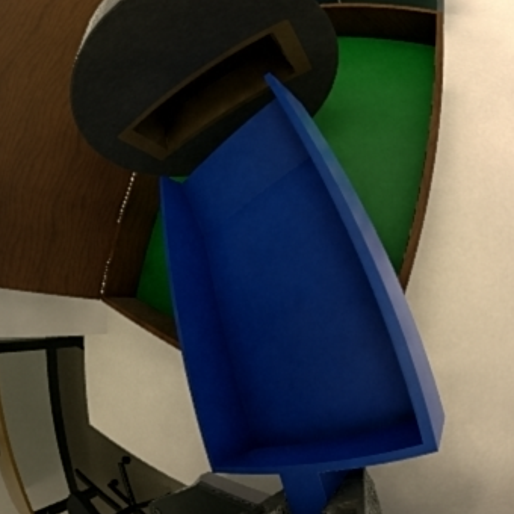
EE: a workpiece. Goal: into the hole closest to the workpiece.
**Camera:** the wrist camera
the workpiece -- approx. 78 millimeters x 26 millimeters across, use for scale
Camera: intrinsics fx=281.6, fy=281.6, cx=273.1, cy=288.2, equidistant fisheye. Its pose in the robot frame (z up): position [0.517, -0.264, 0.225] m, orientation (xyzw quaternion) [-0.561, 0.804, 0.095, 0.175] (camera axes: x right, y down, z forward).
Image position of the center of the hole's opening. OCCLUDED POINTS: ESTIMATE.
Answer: (211, 95)
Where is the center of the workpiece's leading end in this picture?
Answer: (225, 139)
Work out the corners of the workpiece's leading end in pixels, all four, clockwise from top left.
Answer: (159, 178), (269, 72), (302, 104), (196, 193)
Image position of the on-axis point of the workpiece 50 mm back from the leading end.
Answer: (248, 217)
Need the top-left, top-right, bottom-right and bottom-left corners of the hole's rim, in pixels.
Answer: (131, 129), (272, 32), (295, 72), (168, 150)
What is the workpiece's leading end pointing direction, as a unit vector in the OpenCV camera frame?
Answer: [-0.27, -0.90, 0.33]
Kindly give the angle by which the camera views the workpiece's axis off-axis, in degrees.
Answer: 39°
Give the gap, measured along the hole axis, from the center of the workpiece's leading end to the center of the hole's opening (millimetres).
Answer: 17 mm
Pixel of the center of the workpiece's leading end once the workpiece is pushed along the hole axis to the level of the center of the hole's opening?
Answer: (218, 118)
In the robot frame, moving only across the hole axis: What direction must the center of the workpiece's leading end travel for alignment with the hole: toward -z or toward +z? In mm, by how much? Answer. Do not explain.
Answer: +z, 16 mm
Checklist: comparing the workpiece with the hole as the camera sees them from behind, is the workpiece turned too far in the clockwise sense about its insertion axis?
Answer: No
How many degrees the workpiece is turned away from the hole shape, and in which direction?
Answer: 11° counterclockwise
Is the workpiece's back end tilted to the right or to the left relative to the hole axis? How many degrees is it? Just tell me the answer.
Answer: left, 1°
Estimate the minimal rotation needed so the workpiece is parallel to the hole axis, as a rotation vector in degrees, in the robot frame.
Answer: [0, -9, -2]
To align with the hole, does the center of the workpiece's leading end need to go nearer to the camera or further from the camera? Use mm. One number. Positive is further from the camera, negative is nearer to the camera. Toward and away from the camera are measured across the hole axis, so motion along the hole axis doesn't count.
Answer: -17
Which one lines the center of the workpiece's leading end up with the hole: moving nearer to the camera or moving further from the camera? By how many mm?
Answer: nearer, 17 mm
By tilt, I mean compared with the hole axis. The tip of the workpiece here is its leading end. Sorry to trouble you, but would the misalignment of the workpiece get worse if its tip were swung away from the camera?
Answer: Yes
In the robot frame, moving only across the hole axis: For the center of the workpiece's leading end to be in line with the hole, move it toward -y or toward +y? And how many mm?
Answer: -y, 6 mm
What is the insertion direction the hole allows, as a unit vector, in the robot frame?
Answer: [1.00, 0.00, 0.00]
